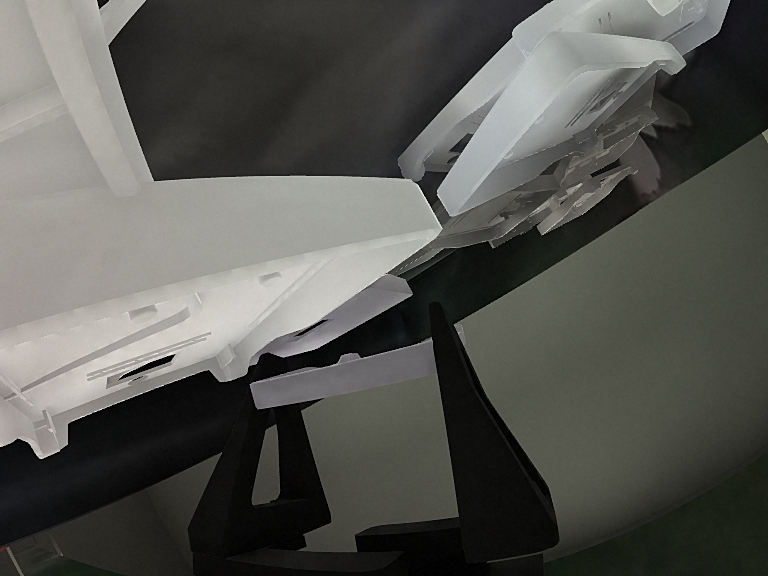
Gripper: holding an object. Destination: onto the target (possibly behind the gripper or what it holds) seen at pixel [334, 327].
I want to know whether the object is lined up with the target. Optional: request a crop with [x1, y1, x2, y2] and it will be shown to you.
[160, 130, 560, 530]
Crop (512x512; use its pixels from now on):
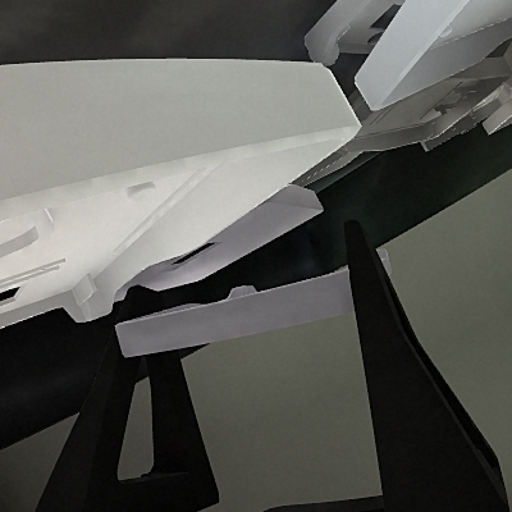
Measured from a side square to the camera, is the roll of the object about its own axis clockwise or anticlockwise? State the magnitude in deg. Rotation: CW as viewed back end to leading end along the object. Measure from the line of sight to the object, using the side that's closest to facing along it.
21° anticlockwise
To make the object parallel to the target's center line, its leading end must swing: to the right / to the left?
left
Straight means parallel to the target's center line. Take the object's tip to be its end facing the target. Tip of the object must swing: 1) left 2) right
1
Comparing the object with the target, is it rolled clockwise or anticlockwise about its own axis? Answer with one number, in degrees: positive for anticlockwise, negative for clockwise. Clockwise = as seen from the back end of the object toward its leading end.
3
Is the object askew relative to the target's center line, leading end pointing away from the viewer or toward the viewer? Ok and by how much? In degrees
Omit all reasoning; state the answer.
3° toward
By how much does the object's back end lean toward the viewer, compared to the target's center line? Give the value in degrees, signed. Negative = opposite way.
-3
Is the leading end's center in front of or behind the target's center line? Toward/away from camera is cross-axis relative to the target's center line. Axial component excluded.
in front
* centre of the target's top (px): [223, 252]
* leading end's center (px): [272, 281]
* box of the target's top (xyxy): [80, 200, 326, 310]
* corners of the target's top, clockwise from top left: [80, 310], [268, 200], [326, 209], [198, 281]
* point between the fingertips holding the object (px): [239, 261]
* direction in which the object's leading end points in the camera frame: [-0.26, -0.96, 0.12]
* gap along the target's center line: 17.4 mm
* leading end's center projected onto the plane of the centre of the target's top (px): [247, 234]
